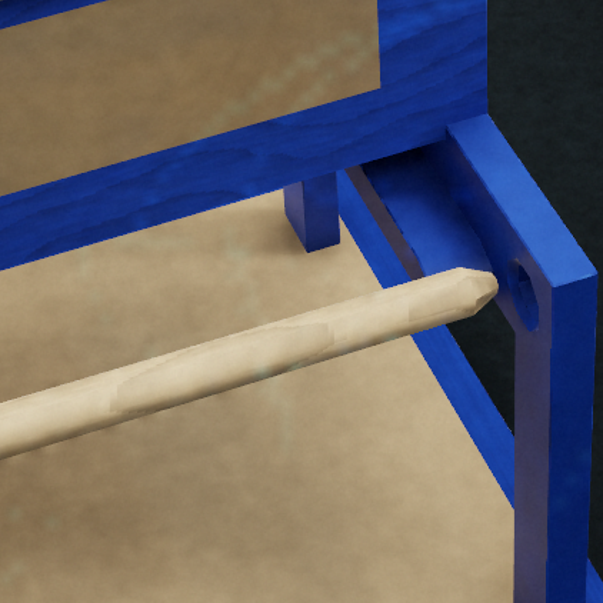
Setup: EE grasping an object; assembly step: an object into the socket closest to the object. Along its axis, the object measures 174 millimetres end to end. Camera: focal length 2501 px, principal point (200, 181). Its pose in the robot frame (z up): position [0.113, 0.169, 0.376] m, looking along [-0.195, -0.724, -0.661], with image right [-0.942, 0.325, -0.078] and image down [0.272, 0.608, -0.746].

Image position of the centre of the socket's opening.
(523, 294)
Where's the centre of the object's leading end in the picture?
(493, 282)
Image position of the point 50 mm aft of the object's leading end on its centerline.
(218, 365)
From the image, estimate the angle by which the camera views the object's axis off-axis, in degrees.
62°
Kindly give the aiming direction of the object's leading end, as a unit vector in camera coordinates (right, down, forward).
[0.89, -0.24, 0.38]
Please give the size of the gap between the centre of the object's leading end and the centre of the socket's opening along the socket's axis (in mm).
3.2 mm
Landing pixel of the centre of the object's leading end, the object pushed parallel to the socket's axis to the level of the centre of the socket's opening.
(511, 277)
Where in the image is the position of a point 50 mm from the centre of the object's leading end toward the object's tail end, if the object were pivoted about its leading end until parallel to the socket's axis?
(202, 373)
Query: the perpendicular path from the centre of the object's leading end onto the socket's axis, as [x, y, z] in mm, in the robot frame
[0.0, 4.7, 0.3]
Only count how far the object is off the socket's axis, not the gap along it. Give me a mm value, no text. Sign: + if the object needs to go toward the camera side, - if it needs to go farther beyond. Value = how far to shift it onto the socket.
3.5
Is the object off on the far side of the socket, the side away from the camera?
Yes
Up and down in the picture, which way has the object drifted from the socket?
Up
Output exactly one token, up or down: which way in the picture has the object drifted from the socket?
up
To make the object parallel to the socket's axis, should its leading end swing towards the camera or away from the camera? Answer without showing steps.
Towards
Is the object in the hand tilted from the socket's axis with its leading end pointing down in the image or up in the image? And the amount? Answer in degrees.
0°
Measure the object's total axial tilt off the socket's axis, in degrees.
12°
